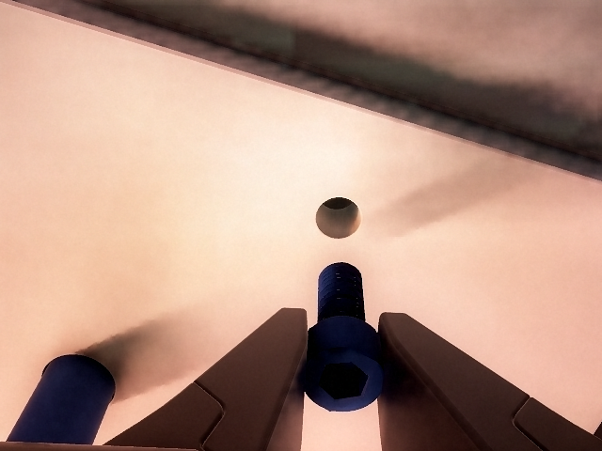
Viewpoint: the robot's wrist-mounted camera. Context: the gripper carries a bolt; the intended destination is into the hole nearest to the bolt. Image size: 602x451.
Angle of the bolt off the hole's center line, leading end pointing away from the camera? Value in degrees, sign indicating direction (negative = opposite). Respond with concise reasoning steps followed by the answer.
If it were straight, the bolt would be seen about 31° from end-on
It's seen about 32° from end-on
Its back end leans 32 - 31 = 1° away from the camera, so its leading end points toward the camera
So: -1

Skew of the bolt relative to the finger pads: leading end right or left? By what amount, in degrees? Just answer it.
right, 1 degree

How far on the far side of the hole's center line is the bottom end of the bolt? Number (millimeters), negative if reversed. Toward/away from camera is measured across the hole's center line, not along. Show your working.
Leading end at (340, 279), hole at (338, 218)
Gap along the axis ≈ 14.6 mm
Pushed straight in, it lands at (338, 242)
Its miss has a component of 23.9 px away from the camera
Scale that way ≈ 4.4 px/mm
Offset = 23.9 / 4.4 = 5.4 mm
So: 5.4
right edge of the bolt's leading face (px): (362, 278)
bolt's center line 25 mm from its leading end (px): (342, 366)
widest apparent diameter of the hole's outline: 45 px
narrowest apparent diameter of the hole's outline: 40 px
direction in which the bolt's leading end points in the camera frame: [0.03, -0.46, 0.89]
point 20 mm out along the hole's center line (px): (341, 268)
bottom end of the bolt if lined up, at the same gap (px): (340, 253)
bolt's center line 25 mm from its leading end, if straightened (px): (344, 363)
